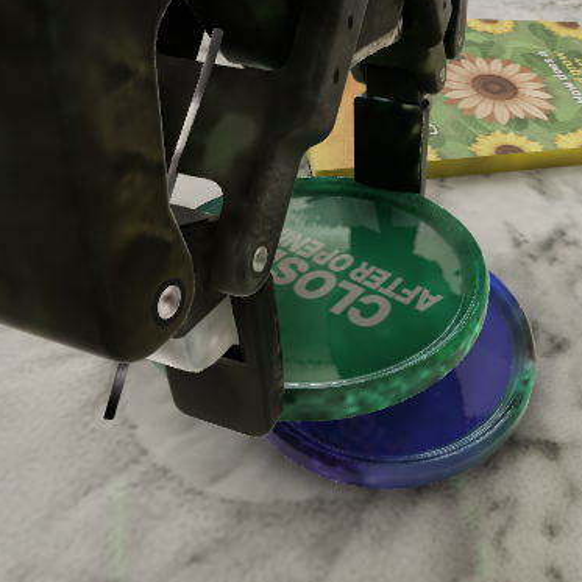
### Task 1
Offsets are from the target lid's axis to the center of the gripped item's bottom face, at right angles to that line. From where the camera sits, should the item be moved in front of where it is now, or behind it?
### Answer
behind

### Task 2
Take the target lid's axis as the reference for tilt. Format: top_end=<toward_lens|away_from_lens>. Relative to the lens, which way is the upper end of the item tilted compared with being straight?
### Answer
top_end=away_from_lens

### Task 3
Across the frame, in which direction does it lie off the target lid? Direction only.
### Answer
left

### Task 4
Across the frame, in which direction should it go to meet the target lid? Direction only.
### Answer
right

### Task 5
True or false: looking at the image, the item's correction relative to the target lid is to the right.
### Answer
True
